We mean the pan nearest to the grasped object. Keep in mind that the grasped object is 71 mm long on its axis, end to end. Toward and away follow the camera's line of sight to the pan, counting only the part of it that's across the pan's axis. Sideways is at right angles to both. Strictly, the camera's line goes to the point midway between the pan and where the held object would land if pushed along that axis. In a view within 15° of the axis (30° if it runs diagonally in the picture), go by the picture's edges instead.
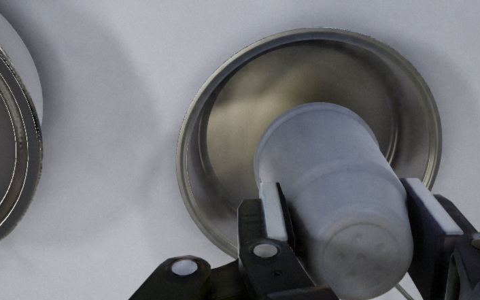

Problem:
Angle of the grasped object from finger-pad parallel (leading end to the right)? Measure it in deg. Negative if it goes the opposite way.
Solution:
-0.1
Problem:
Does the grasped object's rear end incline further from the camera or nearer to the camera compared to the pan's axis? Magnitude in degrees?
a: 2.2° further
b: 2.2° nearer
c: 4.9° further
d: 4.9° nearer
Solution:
d
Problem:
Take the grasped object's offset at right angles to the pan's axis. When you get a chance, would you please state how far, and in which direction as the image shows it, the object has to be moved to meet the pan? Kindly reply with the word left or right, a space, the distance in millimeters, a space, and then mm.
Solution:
left 2 mm
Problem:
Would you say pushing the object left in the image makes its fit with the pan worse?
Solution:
No
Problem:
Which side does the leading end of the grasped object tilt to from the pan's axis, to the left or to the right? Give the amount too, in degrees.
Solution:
0.5° right
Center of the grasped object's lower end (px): (315, 162)
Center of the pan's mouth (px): (310, 162)
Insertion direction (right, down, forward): [-0.07, -0.41, 0.91]
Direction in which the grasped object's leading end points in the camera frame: [-0.03, -0.34, 0.94]
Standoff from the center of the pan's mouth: 2 mm
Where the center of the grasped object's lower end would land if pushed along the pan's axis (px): (314, 160)
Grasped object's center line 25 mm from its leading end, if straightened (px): (330, 193)
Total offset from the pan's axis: 2 mm
